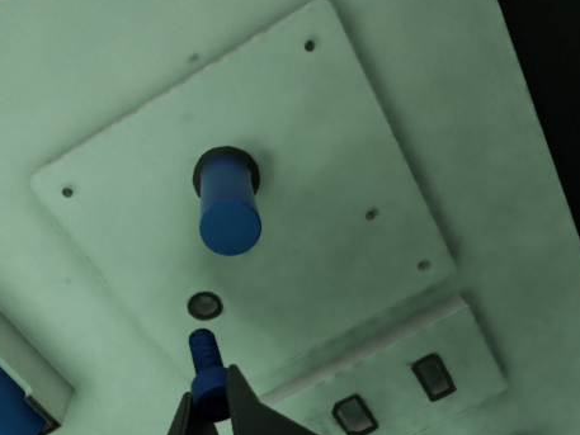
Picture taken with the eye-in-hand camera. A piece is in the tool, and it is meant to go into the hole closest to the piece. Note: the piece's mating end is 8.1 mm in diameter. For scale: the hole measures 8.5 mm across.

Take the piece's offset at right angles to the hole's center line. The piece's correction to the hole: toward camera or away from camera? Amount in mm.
Away from camera, 7 mm.

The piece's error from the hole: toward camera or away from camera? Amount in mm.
Toward camera, 7 mm.

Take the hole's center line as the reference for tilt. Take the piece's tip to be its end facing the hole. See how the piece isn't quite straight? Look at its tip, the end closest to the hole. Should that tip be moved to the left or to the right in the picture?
Right

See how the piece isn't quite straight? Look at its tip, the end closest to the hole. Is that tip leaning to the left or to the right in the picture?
Left

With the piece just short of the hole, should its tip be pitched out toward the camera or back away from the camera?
Back away from the camera

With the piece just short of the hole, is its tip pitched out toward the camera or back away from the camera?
Out toward the camera
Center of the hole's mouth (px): (205, 306)
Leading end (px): (201, 338)
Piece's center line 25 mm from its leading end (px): (216, 396)
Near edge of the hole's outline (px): (205, 296)
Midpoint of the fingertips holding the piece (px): (222, 395)
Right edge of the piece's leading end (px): (214, 337)
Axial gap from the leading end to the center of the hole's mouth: 29 mm
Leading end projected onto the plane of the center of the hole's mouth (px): (202, 289)
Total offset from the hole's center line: 7 mm
